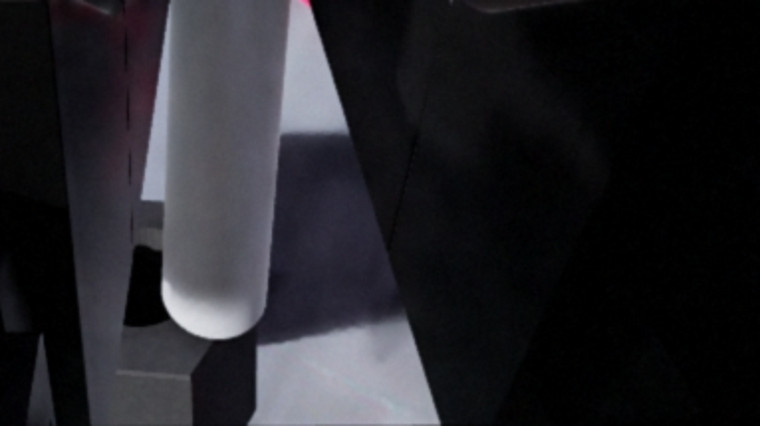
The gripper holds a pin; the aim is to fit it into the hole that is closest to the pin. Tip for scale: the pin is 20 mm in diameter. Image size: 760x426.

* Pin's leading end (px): (213, 290)
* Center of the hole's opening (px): (142, 273)
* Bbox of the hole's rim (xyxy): [84, 227, 199, 327]
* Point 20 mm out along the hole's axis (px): (137, 190)
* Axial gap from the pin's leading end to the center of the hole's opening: 1.6 mm
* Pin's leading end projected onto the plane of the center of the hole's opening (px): (213, 297)
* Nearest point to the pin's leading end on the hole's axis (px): (141, 267)

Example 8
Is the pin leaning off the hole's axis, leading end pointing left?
Yes

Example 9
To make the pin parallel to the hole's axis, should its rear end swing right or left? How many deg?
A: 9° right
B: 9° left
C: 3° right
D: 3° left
D

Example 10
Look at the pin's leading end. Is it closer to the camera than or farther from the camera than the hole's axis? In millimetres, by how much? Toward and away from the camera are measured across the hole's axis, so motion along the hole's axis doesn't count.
Closer, 6.1 mm

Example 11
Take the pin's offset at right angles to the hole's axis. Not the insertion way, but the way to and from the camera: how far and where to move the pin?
6.1 mm farther from the camera
